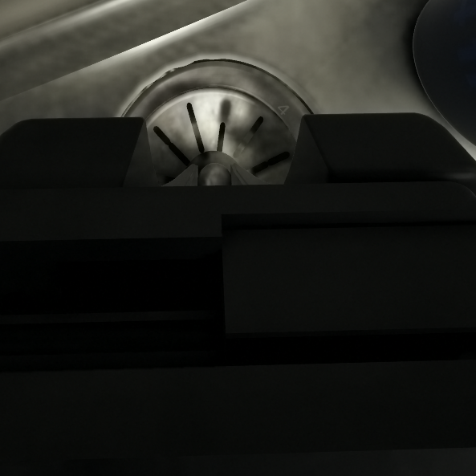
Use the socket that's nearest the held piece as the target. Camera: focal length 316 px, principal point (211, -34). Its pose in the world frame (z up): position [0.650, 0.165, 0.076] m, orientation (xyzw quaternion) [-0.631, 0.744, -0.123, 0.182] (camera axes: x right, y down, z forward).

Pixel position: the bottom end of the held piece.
(213, 188)
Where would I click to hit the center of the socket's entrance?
(215, 185)
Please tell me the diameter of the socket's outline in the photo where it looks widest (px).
311
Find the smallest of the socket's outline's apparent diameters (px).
254
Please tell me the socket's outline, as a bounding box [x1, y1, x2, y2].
[93, 56, 348, 366]
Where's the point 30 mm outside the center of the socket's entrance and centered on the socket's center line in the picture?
(207, 201)
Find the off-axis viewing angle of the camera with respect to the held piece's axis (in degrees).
3
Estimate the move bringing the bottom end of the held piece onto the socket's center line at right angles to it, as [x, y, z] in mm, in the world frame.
[0.2, -0.5, 0.0]
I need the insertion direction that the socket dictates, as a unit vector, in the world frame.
[0.00, 0.00, -1.00]
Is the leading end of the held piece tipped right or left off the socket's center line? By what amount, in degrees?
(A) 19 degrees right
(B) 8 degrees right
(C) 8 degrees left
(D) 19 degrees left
C
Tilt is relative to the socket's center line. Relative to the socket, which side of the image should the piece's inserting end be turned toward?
Right
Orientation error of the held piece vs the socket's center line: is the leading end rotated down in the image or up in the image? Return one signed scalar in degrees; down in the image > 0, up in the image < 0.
13
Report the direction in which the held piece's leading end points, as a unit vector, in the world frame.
[-0.21, 0.17, -0.96]
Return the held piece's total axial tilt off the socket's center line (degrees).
16
